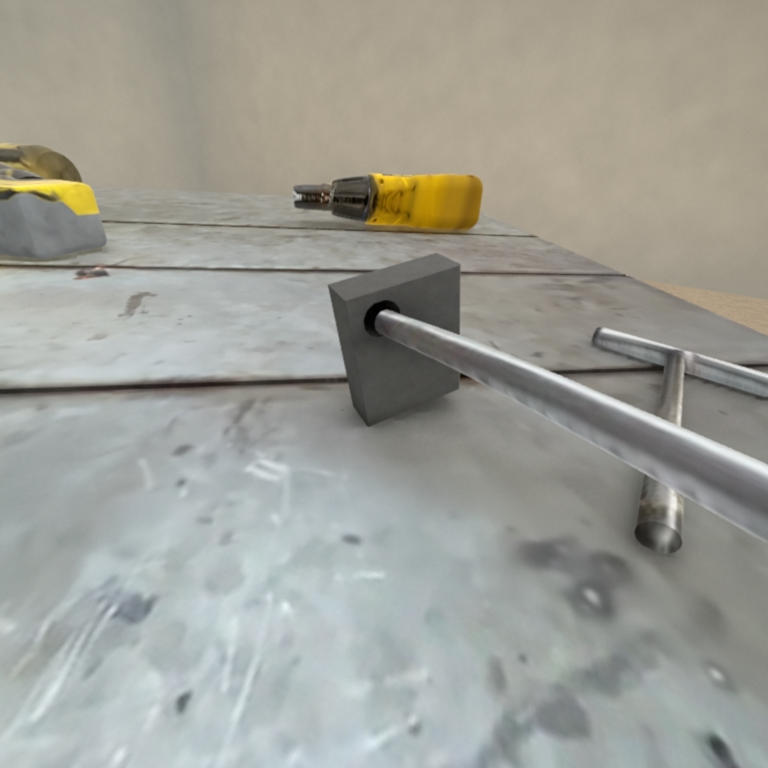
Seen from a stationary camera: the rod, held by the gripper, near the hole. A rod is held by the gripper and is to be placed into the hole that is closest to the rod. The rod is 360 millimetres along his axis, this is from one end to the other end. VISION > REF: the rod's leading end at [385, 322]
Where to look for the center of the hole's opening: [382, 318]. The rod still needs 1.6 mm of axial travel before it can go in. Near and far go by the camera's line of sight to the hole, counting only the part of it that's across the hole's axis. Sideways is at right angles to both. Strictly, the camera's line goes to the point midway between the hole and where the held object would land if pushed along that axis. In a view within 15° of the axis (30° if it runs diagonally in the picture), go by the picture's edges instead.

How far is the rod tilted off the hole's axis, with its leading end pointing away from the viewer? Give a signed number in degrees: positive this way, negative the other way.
8

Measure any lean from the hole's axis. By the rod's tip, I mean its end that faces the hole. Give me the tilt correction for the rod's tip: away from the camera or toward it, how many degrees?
Toward the camera, 8°

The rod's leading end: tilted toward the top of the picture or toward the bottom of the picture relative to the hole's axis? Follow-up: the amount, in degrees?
6° down

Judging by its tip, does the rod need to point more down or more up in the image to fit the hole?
up
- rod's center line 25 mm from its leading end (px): [419, 339]
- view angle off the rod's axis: 29°
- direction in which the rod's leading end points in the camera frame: [-0.42, -0.35, 0.83]
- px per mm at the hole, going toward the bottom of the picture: 2.7
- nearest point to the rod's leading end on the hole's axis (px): [384, 320]
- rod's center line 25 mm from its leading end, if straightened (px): [419, 351]
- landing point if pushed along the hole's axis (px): [383, 320]
